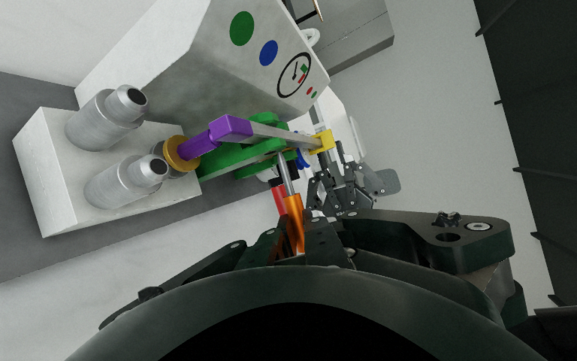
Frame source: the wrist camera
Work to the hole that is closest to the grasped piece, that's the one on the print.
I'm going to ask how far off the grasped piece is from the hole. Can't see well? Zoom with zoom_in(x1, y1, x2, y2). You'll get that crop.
zoom_in(230, 100, 330, 200)
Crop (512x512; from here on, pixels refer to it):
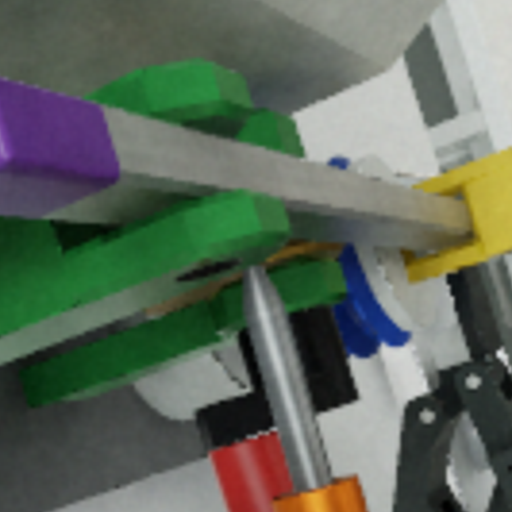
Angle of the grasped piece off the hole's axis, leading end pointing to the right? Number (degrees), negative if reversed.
1.1
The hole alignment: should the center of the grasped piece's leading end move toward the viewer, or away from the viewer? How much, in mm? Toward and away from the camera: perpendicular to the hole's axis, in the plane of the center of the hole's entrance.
Hard to tell from this view: probably between 5 mm toward and 10 mm away. I'd look again from closer, or from another side.
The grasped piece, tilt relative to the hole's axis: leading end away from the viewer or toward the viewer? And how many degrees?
0.5° toward
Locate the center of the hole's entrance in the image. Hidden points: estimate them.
(209, 270)
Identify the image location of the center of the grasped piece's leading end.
(252, 268)
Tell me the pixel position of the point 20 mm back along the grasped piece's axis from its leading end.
(290, 400)
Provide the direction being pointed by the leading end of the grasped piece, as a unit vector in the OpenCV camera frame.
[-0.27, -0.96, -0.01]
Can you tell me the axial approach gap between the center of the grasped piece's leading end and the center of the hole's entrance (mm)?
1
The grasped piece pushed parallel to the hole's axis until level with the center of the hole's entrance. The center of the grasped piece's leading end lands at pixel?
(250, 260)
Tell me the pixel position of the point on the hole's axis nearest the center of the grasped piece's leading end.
(211, 278)
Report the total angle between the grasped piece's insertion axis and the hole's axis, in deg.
1.2
